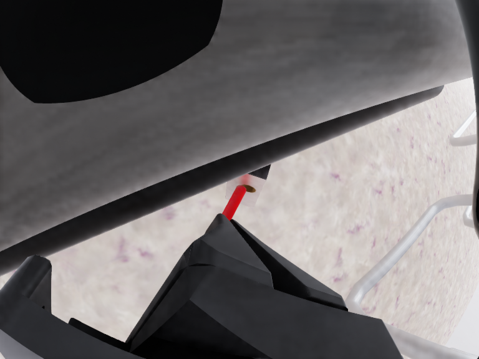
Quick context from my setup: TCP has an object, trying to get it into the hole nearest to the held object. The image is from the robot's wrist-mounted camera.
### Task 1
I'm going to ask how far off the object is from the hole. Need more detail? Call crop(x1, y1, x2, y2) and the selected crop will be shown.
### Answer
crop(180, 140, 280, 240)
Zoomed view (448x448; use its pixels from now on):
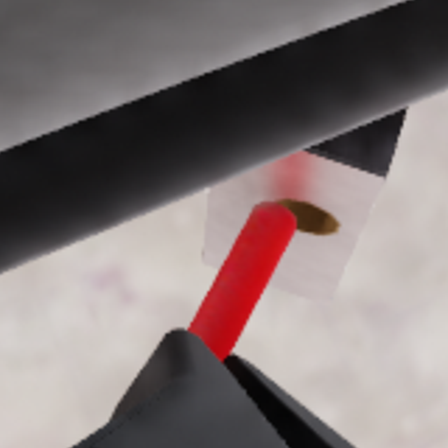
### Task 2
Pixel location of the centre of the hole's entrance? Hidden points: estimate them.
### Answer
[305, 217]
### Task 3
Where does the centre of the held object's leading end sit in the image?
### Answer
[281, 206]
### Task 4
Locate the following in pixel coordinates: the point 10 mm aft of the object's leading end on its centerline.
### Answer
[245, 274]
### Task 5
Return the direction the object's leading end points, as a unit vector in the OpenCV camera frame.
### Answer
[0.46, -0.84, 0.31]
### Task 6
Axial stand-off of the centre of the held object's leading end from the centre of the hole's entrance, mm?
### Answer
1.1 mm
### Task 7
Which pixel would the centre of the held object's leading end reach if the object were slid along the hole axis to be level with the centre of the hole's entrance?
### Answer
[283, 199]
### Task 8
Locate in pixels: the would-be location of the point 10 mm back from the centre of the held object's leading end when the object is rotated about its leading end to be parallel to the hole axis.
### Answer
[257, 275]
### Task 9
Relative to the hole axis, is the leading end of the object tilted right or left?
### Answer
right
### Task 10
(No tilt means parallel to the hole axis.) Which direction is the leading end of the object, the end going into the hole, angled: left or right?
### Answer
right
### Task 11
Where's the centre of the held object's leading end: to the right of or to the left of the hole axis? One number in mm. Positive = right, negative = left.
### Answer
-3.4
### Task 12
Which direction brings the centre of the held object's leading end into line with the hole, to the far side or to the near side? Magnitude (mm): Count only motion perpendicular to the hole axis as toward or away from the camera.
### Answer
3.2 mm to the far side
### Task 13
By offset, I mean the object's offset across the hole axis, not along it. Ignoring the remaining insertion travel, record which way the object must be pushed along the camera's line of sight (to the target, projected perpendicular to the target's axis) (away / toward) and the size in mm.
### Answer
Away, 3.2 mm
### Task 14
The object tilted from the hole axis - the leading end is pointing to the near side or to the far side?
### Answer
near side
